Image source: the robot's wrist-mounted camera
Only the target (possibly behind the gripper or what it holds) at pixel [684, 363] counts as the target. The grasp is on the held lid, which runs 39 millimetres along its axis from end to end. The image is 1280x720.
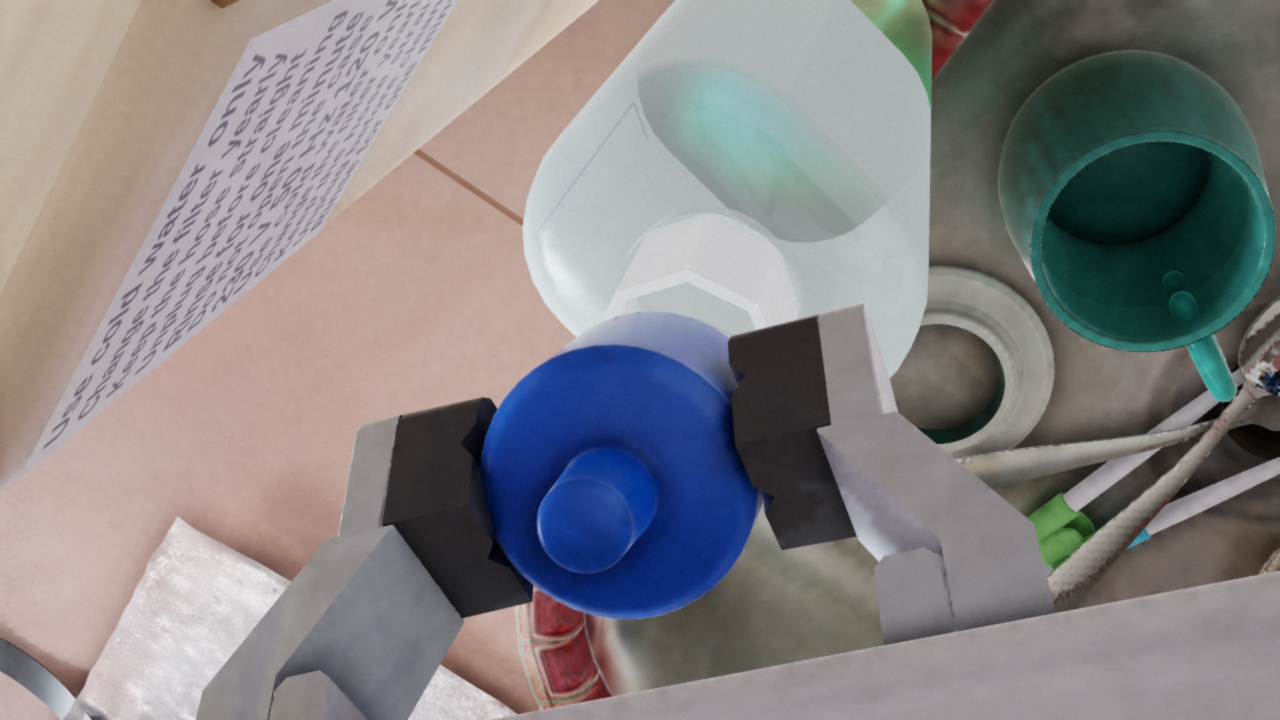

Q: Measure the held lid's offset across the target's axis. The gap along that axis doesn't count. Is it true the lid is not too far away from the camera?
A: No
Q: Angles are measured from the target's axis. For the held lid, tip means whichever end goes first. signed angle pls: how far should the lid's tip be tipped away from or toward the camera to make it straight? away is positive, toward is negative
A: -12°
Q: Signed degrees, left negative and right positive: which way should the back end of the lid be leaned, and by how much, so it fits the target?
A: +5°
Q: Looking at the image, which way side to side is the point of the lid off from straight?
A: Right
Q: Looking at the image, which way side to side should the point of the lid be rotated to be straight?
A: Left
